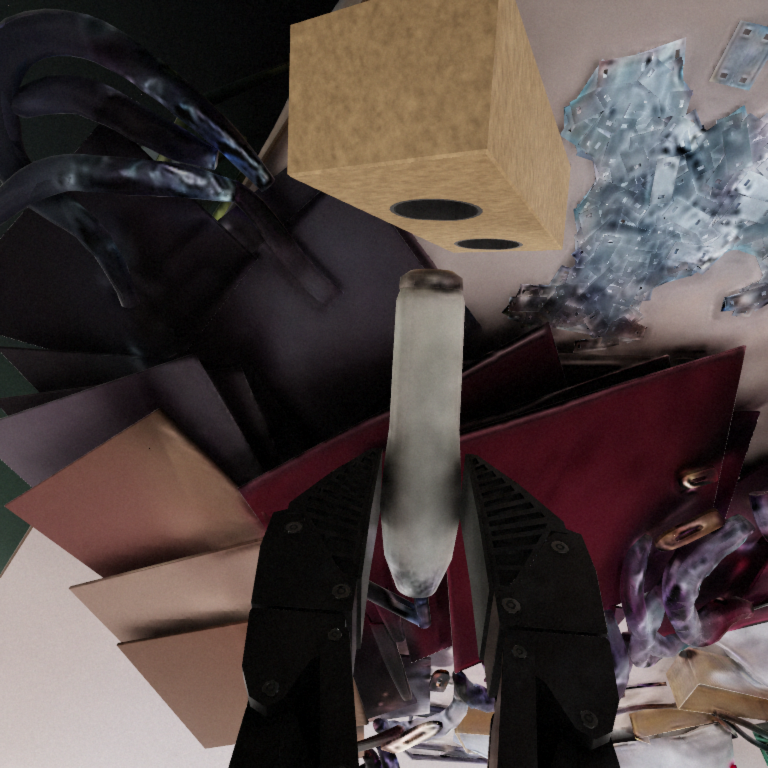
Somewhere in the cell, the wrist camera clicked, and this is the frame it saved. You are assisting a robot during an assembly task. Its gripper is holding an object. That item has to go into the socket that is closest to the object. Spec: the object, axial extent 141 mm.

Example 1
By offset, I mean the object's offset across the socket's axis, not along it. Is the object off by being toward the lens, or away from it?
Away from the lens, 7 mm.
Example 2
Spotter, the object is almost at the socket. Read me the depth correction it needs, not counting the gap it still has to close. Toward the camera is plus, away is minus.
+7 mm
